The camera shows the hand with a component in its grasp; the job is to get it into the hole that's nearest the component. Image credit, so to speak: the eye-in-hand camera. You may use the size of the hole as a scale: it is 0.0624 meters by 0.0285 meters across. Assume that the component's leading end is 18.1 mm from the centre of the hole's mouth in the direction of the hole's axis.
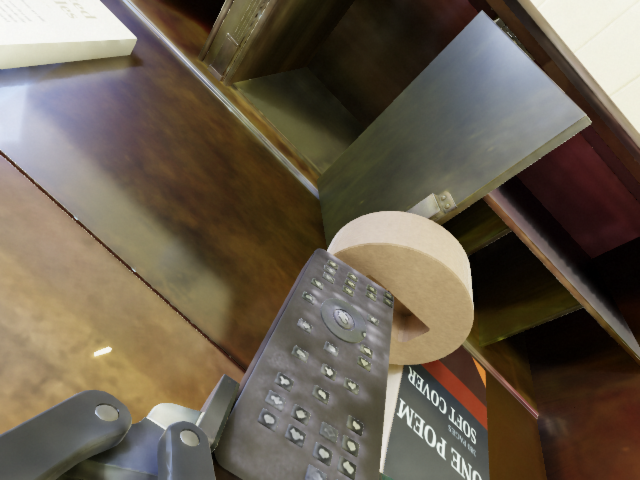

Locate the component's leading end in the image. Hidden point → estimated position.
(347, 281)

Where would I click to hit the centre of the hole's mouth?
(386, 310)

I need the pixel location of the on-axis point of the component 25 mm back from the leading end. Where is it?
(340, 305)

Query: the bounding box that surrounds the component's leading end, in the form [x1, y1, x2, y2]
[304, 246, 392, 314]

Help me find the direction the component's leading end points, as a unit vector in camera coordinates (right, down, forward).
[0.23, -0.44, 0.87]

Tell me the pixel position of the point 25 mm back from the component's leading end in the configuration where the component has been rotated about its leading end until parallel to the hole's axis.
(337, 308)

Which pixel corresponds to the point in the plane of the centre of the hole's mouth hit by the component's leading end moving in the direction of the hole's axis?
(353, 265)

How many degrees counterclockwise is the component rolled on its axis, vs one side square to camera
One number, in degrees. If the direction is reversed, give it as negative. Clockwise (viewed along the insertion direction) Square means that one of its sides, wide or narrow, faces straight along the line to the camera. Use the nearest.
-19

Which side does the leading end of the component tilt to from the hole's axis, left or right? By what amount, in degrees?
3° left

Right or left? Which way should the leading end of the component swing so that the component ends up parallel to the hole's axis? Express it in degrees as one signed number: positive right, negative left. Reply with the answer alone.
3

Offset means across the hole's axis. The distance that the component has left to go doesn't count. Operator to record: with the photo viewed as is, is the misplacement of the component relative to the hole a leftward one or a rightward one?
Leftward

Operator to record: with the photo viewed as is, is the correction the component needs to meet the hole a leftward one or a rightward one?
Rightward

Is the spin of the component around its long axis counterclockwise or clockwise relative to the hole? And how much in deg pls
11° counterclockwise

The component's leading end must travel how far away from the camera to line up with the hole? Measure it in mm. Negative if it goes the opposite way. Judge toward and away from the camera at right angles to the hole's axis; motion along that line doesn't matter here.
32

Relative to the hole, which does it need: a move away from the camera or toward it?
away

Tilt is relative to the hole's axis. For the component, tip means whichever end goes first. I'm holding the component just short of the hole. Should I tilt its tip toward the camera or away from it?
Toward the camera.

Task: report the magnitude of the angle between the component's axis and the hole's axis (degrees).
7
